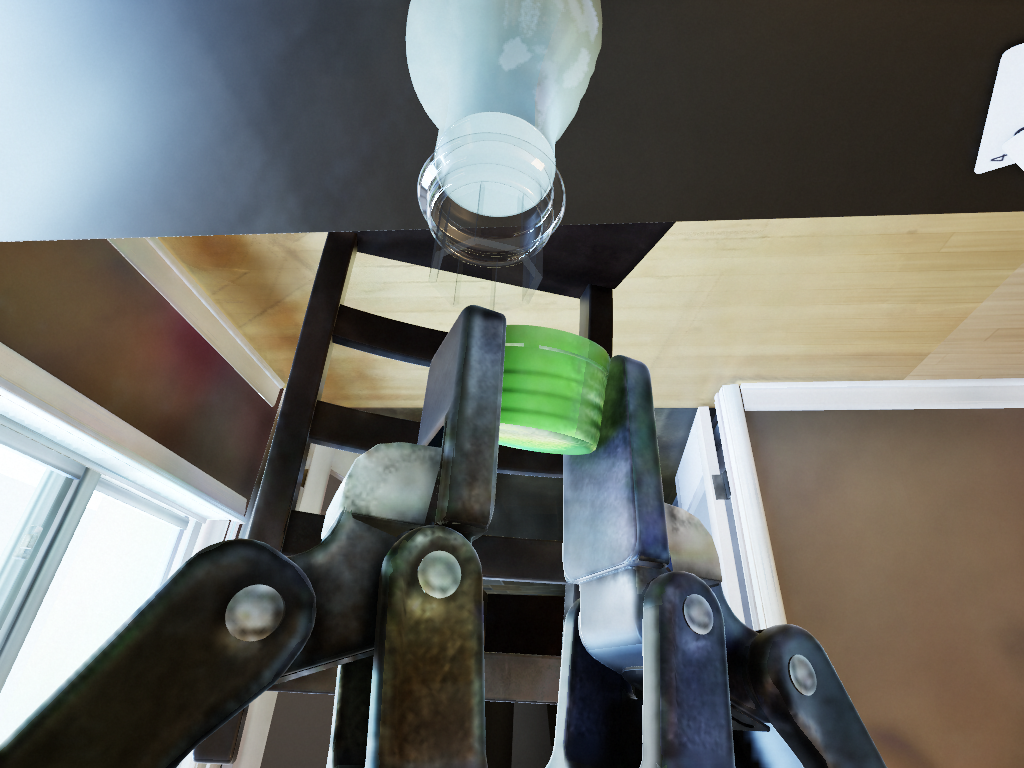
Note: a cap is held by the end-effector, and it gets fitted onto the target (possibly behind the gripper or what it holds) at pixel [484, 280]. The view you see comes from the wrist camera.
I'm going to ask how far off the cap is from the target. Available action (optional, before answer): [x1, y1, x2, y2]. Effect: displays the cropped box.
[340, 130, 710, 500]
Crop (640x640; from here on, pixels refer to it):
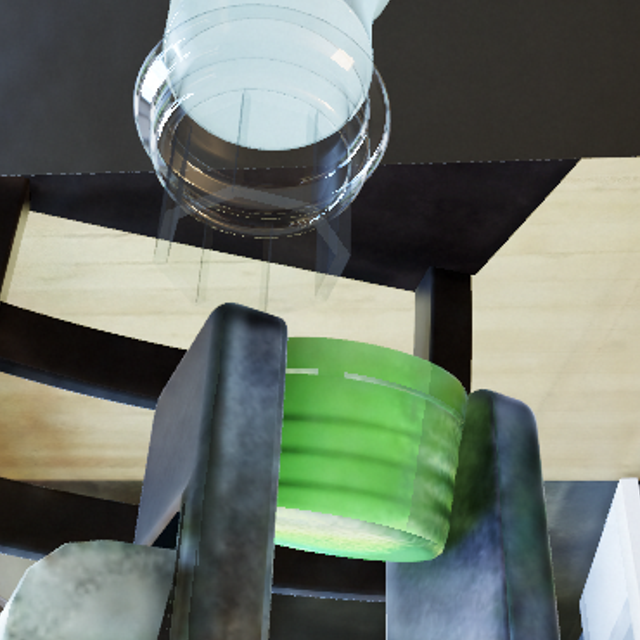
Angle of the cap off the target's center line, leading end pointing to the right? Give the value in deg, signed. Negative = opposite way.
7.0
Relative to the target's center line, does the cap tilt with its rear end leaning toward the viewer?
no
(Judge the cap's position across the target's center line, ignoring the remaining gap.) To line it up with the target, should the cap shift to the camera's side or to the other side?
the camera's side
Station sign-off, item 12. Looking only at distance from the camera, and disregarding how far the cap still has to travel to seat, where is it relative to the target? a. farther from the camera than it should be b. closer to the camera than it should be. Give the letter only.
a
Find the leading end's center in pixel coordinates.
(348, 380)
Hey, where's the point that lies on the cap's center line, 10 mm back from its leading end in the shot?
(334, 469)
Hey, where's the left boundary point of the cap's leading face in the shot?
(231, 361)
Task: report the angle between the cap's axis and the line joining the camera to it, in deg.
72.1
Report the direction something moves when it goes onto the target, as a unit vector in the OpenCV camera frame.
[0.04, -0.86, 0.51]
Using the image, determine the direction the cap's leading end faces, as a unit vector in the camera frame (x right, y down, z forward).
[0.17, -0.96, 0.24]
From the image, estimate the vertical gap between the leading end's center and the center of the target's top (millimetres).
7.8
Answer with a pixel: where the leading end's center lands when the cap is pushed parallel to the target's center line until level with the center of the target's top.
(349, 323)
